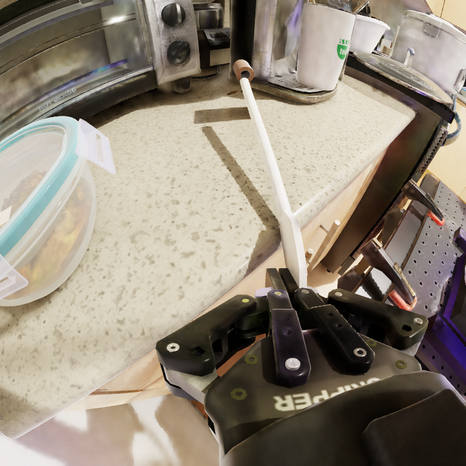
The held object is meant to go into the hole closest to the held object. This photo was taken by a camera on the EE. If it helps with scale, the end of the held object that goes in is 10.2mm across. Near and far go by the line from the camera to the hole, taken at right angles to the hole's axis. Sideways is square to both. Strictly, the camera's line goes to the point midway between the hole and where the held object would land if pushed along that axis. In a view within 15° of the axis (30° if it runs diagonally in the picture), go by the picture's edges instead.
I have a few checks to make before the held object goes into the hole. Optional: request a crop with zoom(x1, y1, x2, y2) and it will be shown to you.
zoom(200, 20, 300, 120)
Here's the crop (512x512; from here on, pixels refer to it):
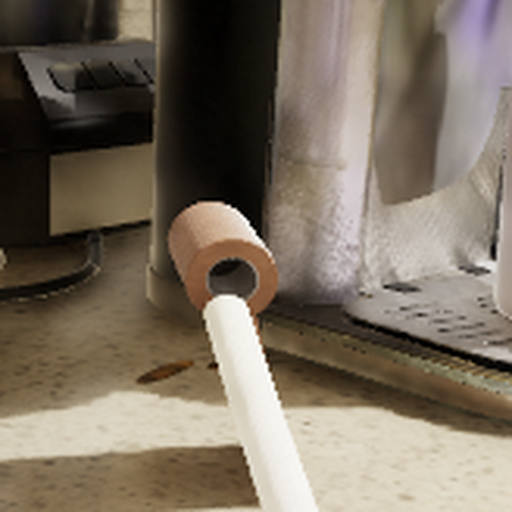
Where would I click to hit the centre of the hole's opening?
[232, 280]
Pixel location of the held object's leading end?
[224, 309]
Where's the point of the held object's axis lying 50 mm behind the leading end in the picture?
[261, 443]
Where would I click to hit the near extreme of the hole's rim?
[222, 260]
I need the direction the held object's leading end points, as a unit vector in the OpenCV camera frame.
[-0.12, -0.94, 0.31]
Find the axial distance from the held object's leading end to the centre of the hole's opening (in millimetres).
10.0 mm
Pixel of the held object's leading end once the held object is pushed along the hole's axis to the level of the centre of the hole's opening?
[218, 296]
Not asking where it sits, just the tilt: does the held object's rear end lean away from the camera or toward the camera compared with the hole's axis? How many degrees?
Away, 15°
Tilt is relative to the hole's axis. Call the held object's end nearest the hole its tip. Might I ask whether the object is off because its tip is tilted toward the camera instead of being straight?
Yes
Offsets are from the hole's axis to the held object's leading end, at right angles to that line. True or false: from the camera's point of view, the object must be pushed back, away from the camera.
False
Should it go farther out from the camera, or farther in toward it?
Farther in toward the camera, 2.5 mm.
